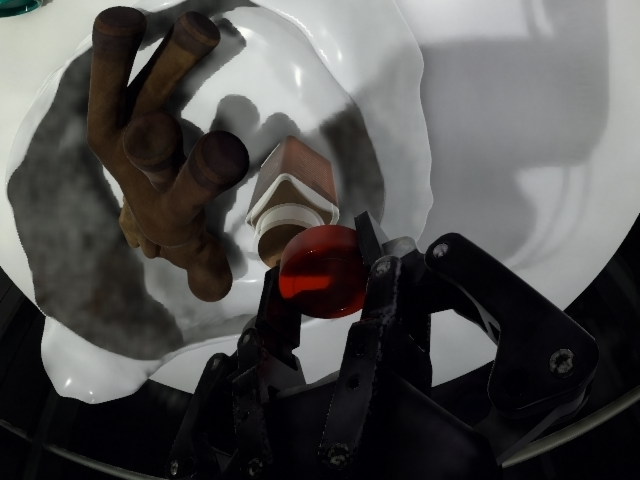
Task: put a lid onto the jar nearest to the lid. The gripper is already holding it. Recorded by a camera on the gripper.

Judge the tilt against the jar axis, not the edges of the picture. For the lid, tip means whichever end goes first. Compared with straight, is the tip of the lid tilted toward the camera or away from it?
The tip is tilted 3.2° away from the camera.
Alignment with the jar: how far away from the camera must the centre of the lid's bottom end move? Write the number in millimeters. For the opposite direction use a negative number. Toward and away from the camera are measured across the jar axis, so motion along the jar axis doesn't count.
3.7
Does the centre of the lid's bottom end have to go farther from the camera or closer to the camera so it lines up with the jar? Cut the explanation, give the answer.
Farther
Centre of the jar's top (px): [289, 250]
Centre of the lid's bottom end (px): [328, 264]
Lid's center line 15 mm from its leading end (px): [329, 287]
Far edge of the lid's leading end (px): [326, 298]
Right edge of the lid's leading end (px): [375, 264]
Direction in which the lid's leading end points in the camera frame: [-0.02, -0.57, 0.82]
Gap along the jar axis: 14.3 mm
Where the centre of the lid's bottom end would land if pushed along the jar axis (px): [326, 245]
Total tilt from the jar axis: 3.3°
